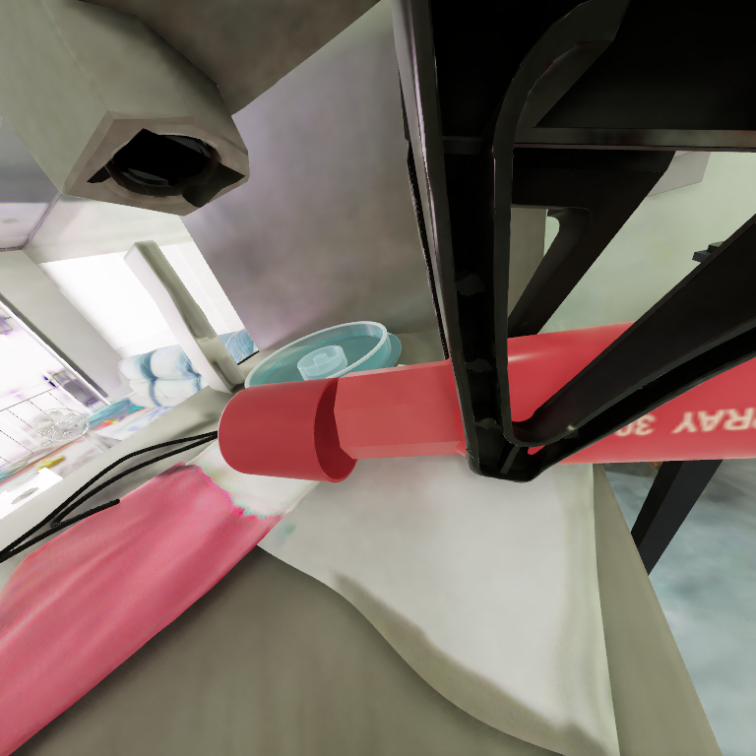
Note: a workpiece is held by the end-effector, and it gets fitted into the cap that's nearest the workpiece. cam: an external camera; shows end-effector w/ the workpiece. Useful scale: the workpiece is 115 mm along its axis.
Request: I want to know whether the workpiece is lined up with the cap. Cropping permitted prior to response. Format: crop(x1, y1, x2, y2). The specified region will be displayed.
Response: crop(260, 170, 700, 610)
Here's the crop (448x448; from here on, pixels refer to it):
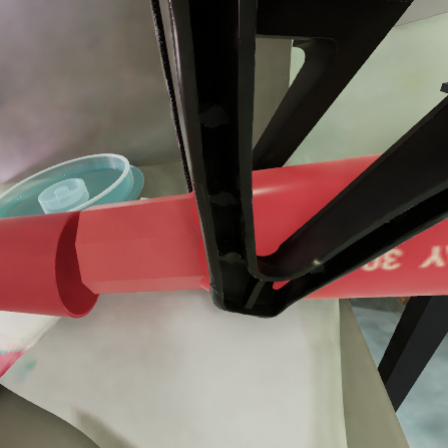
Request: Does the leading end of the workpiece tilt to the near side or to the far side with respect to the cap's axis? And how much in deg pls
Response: 7 degrees to the near side
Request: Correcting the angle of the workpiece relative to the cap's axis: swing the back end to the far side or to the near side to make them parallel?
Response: Near side
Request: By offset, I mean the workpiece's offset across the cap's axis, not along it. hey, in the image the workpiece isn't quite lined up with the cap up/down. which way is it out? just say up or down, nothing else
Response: up
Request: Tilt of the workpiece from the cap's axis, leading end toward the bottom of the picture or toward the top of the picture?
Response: Down
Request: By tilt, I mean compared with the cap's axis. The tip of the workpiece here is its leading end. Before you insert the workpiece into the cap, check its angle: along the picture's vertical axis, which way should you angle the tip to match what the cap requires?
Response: Up
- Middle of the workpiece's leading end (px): (92, 248)
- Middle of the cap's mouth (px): (84, 262)
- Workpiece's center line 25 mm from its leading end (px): (170, 241)
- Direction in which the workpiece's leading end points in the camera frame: [-0.97, 0.11, 0.21]
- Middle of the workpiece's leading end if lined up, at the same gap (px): (92, 261)
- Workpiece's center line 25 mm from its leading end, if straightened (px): (170, 246)
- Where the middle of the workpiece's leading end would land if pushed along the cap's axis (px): (84, 248)
